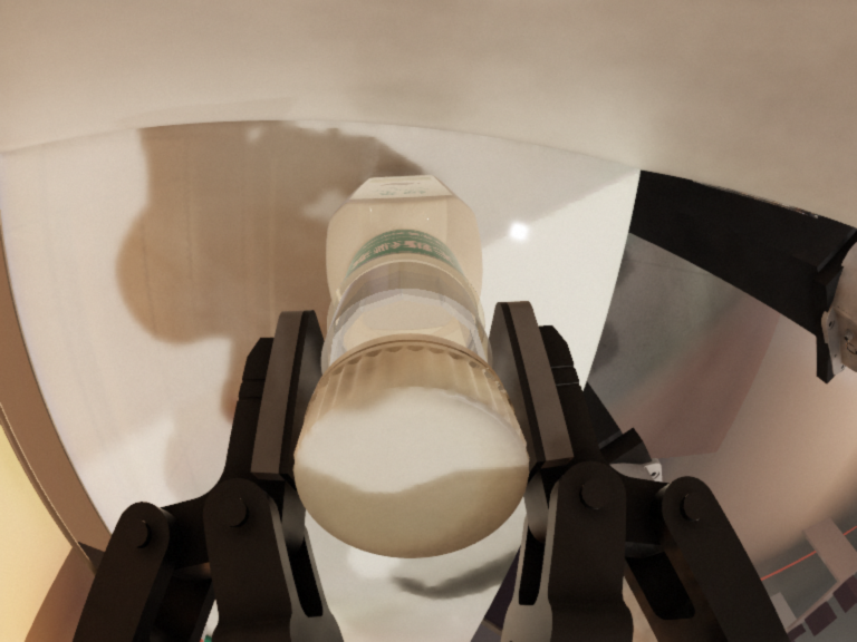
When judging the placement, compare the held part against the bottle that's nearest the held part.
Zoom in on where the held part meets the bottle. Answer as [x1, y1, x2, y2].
[190, 240, 550, 600]
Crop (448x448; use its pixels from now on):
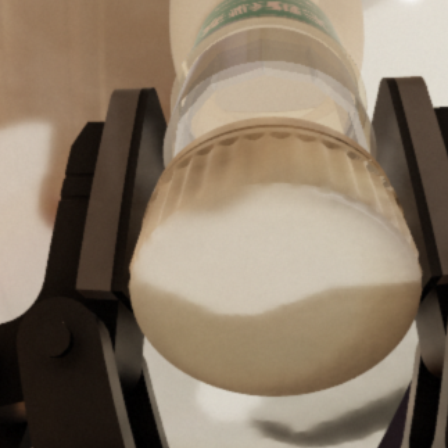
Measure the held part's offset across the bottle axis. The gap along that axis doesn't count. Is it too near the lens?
No
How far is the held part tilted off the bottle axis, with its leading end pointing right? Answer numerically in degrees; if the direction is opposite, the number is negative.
0
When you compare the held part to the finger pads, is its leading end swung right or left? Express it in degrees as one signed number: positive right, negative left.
0
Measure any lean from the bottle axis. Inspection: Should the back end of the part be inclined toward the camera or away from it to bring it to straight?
The back end should be inclined 5° away from the camera.
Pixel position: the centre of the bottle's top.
[270, 160]
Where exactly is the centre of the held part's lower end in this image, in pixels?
[274, 232]
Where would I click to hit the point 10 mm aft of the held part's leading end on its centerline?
[275, 270]
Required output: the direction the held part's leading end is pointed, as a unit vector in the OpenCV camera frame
[-0.06, -0.33, 0.94]
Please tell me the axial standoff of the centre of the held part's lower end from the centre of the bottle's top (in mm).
13
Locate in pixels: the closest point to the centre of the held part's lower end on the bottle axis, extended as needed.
[272, 204]
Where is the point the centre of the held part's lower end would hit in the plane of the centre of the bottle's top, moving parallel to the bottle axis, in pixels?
[272, 187]
